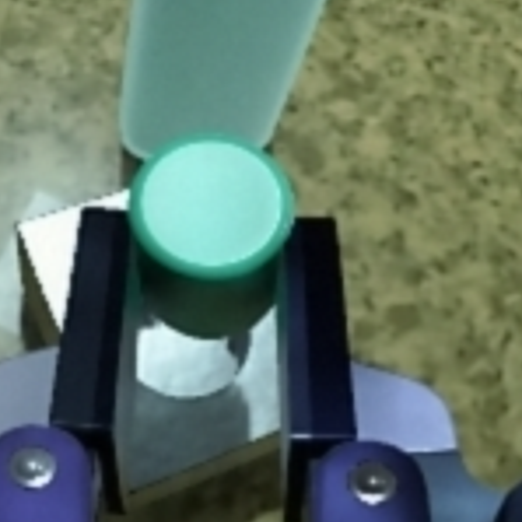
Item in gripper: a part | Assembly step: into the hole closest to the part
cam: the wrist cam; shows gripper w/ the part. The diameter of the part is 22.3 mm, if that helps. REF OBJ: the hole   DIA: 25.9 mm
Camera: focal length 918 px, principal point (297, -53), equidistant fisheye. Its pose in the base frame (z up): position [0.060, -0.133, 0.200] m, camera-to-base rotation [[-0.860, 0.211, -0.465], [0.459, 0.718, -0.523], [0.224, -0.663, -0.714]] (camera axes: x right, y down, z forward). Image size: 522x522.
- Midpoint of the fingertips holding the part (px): (210, 257)
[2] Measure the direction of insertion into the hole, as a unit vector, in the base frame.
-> [0.00, 0.00, -1.00]
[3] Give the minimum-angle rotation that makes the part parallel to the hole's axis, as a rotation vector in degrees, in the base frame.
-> [-4, -7, 0]
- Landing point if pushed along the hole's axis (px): (183, 339)
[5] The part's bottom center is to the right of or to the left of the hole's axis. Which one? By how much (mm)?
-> Right, 1 mm
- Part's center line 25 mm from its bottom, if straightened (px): (237, 205)
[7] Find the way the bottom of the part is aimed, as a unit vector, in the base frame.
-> [-0.12, 0.07, -0.99]
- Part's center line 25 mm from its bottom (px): (210, 202)
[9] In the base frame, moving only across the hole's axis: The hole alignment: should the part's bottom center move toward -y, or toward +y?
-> -y
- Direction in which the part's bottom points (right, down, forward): [-0.08, 0.68, 0.73]
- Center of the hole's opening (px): (183, 332)
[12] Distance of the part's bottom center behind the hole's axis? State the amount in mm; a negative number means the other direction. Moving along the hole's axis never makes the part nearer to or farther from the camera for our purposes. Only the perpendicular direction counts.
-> -1
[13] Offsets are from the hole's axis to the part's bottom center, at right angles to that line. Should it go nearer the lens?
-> No
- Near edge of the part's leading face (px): (185, 337)
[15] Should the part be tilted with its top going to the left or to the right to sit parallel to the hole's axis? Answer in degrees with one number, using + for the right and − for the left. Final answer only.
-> 8
